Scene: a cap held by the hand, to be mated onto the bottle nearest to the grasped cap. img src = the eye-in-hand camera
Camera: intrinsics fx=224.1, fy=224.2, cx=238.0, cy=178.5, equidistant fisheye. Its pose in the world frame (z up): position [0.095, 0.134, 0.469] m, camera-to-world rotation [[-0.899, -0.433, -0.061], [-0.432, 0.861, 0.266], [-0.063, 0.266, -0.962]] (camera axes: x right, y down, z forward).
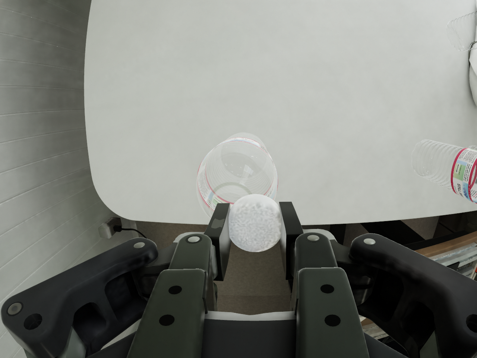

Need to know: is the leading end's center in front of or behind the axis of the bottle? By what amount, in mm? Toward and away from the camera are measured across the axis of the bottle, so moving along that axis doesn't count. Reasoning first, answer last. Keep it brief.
Leading end at (255, 219), bottle at (229, 212)
Gap along the axis ≈ 3.5 mm
Pushed straight on, it lands at (255, 216)
Its miss has a component of 1.5 px away from the viewer
Scale that way ≈ 1.68 px/mm
Offset = 1.5 / 1.68 = 0.9 mm
=> behind, 0.9 mm
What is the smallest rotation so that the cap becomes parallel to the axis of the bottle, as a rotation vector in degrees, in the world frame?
[-1, -2, 0]
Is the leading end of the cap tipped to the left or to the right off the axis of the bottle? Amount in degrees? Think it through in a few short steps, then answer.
Leading end at (255, 219)
10 mm back along its center line: (255, 227)
If it were straight, that would be at (255, 228)
The difference has a component of 0.5 px to the left
At about 2.06 px/mm, that's 0.5 / 2.06 = 0.2 mm
Its back end leans asin(0.2 / 10) = 1° that way, so its leading end points to the right
=> right, 1°
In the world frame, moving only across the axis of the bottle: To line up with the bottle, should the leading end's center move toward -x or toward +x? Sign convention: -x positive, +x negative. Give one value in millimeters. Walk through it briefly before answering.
Move to the right ≈ -14.0 mm, along [-0.94, -0.35, 0.00]
Move away from the viewer ≈ -0.9 mm, along [-0.35, 0.94, 0.00]
x: -14.0 × -0.94 + -0.9 × -0.35 = 13.5 mm
=> -13.5
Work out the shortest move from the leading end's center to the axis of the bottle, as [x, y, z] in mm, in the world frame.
[13.4, 4.0, 0.0]
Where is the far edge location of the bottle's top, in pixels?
(228, 230)
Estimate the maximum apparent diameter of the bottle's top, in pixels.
42 px
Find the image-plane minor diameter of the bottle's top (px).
37 px
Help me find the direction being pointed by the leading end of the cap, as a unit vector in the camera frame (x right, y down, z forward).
[0.08, -0.24, 0.97]
